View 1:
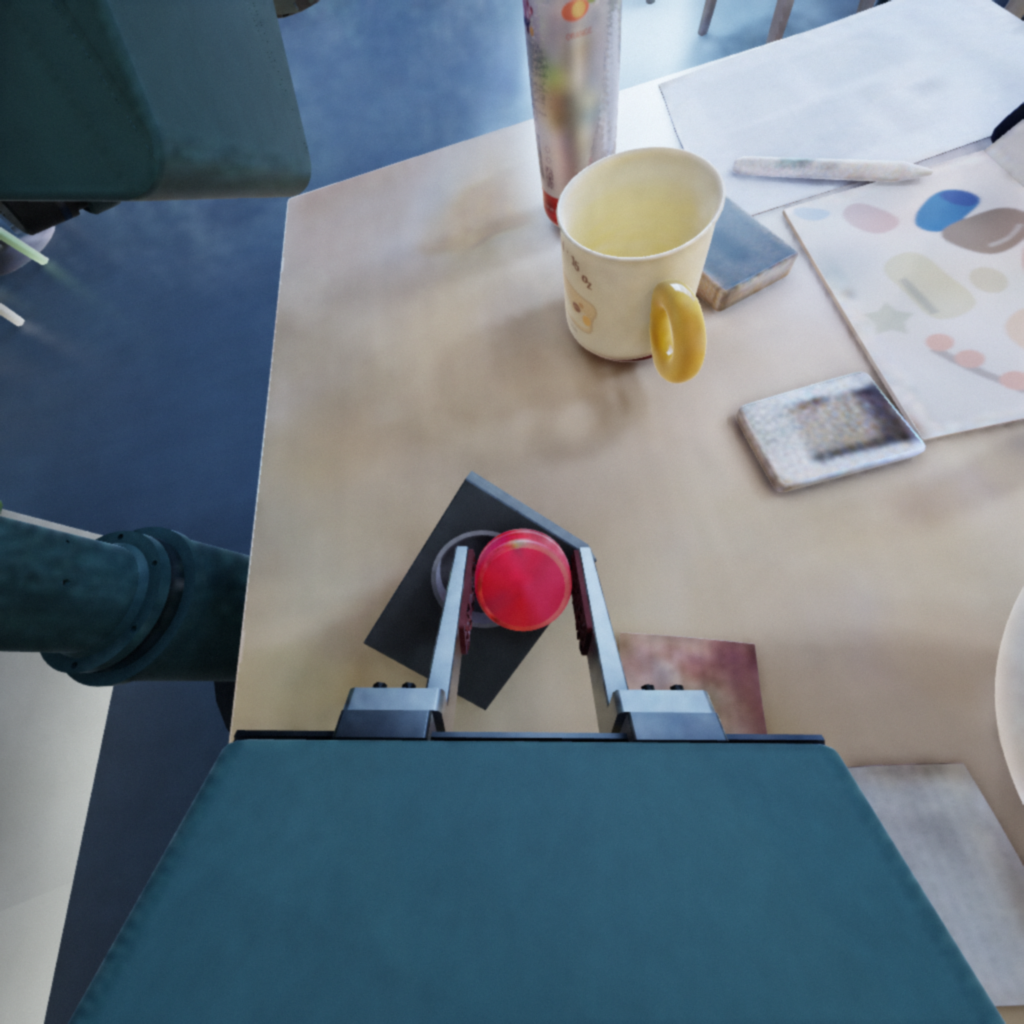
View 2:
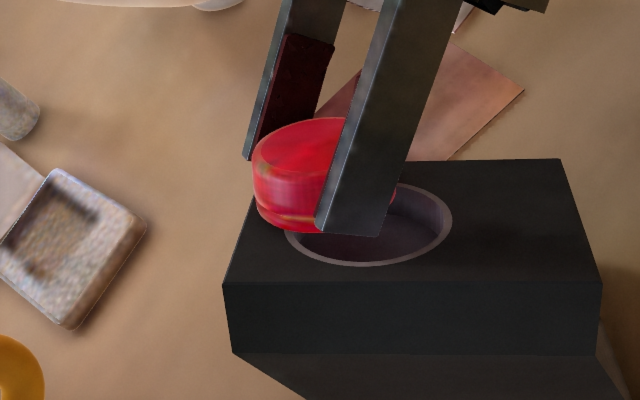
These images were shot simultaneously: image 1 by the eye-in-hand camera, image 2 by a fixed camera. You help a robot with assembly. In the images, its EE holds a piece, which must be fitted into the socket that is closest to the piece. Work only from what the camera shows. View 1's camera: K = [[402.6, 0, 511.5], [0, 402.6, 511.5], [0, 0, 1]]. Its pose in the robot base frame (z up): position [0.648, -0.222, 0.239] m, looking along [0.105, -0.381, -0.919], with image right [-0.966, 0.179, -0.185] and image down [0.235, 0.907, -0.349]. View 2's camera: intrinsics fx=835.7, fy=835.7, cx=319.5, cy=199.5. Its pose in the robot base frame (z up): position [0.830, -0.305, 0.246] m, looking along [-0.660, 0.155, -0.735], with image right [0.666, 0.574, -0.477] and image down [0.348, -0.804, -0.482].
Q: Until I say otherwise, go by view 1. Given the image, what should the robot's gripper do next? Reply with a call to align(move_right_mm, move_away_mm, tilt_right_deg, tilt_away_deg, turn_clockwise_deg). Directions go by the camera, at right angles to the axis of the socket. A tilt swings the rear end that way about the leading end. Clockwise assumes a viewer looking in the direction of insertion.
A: align(-17.1, 5.3, 0, 3, 0)
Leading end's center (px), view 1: [522, 573]
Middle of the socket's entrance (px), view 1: [483, 580]
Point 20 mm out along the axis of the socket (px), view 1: [479, 601]
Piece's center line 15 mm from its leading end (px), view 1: [523, 586]
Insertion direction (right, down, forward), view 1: [0.01, -0.24, 0.97]
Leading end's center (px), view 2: [326, 195]
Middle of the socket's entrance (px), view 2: [367, 219]
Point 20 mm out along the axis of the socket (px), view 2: [363, 155]
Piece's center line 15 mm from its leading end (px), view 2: [319, 150]
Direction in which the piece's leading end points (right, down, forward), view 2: [0.12, 0.86, 0.49]
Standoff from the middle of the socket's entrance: 1.0 mm
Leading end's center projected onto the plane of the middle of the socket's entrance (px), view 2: [326, 198]
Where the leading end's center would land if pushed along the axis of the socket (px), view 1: [522, 572]
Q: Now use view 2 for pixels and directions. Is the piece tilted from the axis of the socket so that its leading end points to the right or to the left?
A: Right
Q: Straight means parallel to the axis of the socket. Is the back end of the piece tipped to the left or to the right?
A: left
